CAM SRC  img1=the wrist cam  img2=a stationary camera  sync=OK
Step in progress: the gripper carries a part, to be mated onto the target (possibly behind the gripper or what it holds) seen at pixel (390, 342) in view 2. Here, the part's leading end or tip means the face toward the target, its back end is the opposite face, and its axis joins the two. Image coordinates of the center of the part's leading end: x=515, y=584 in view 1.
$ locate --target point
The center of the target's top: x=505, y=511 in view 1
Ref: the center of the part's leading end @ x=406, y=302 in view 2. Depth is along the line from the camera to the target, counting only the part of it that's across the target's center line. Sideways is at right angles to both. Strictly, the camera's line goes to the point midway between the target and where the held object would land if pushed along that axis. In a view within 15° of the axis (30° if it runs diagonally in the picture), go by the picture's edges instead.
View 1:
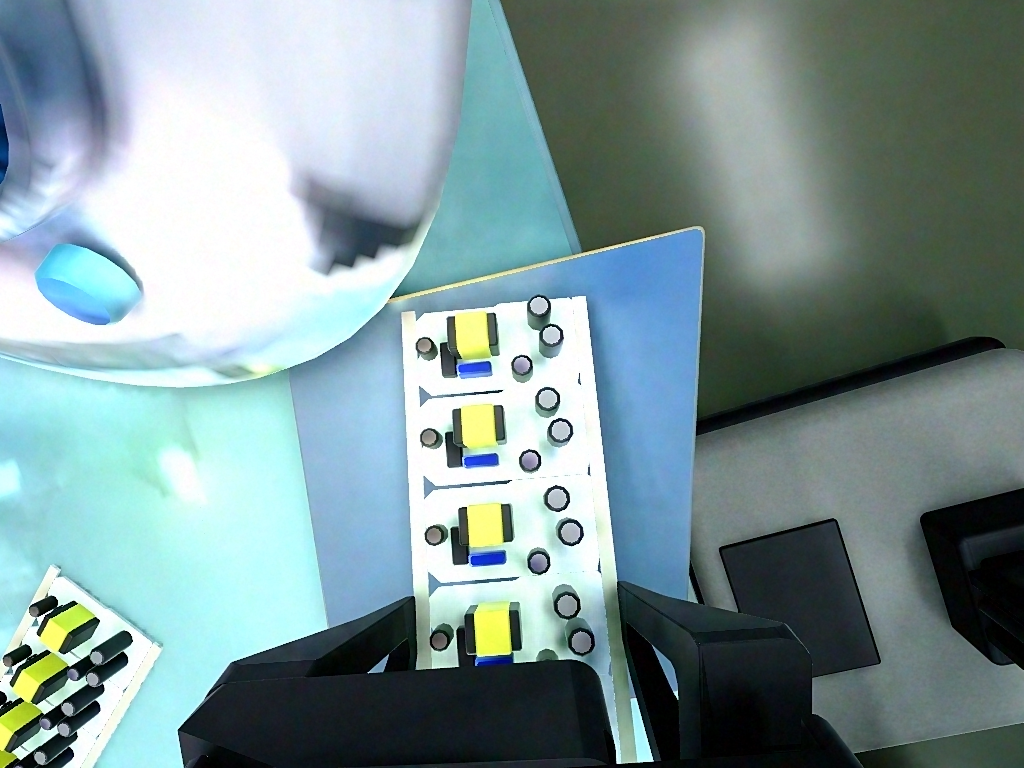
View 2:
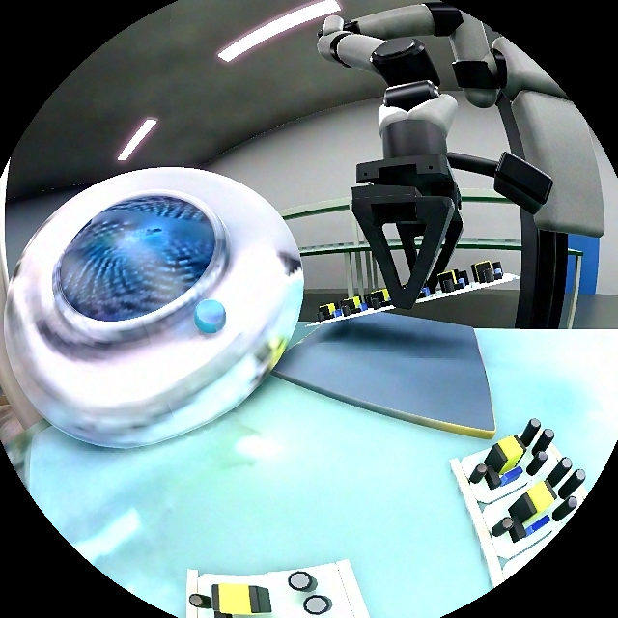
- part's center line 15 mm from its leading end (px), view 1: x=513, y=591
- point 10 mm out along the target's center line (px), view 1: x=500, y=520
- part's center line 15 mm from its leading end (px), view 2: x=402, y=285
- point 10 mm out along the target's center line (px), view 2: x=390, y=332
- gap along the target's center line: 36 mm
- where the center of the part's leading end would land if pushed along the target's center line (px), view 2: x=406, y=340
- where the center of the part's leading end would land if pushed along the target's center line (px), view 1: x=529, y=541
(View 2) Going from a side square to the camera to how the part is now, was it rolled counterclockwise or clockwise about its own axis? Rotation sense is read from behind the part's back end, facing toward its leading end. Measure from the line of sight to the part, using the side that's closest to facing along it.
clockwise
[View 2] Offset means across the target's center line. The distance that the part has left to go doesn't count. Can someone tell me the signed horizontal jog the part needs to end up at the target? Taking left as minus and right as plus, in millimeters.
-14 mm
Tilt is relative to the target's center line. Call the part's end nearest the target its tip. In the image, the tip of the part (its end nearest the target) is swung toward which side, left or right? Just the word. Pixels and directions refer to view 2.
right
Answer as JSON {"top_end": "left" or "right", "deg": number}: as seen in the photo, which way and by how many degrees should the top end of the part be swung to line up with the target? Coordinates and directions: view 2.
{"top_end": "right", "deg": 13}
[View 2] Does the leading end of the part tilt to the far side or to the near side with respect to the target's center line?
near side
